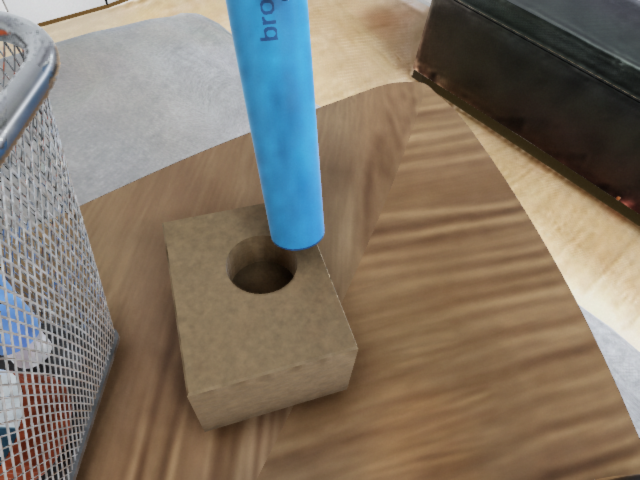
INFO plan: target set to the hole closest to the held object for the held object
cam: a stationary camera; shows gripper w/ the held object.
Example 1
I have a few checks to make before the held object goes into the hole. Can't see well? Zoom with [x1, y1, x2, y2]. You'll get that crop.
[110, 40, 430, 360]
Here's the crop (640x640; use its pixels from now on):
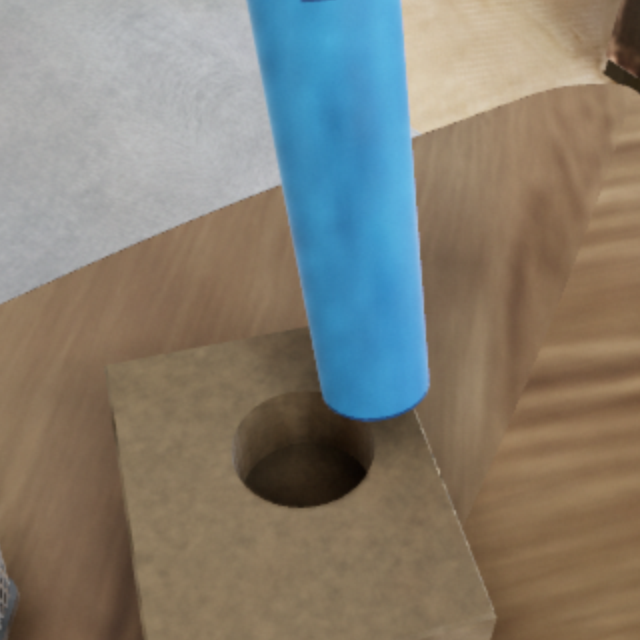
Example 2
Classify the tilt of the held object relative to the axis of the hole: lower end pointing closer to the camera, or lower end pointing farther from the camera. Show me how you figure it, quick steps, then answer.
If it were straight, the held object would be seen about 39° from end-on
It's seen about 52° from end-on
Its rear end leans 52 - 39 = 13° farther from the camera, so its lower end points closer to the camera
So: Closer
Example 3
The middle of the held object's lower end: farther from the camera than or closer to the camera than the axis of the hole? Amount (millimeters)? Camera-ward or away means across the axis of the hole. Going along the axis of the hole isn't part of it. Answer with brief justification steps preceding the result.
Lower end at [375, 385], hole at [303, 446]
Gap along the axis ≈ 7.4 mm
Pushed straight in, it lands at [374, 413]
Its miss has a component of 30.9 px farther from the camera
Scale that way ≈ 4.96 px/mm
Offset = 30.9 / 4.96 = 6.2 mm
So: 6.2 mm farther
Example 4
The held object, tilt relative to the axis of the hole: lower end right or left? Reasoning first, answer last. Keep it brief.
Lower end at [375, 385]
50 mm back along its center line: [333, 73]
If it were straight, that would be at [383, 115]
The difference has a component of 46.7 px left
At about 8.33 px/mm, that's 46.7 / 8.33 = 5.6 mm
Its rear end leans asin(5.6 / 50) = 6° that way, so its lower end points right
So: Right
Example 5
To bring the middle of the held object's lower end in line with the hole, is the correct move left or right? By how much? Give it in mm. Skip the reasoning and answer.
11.7 mm left
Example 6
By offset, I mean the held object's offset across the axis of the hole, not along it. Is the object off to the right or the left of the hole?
It's off to the right.
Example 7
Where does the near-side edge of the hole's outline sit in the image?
[303, 507]
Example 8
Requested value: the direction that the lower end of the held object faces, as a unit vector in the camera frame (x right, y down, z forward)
[0.07, 0.77, 0.64]
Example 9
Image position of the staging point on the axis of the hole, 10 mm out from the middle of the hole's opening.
[300, 408]
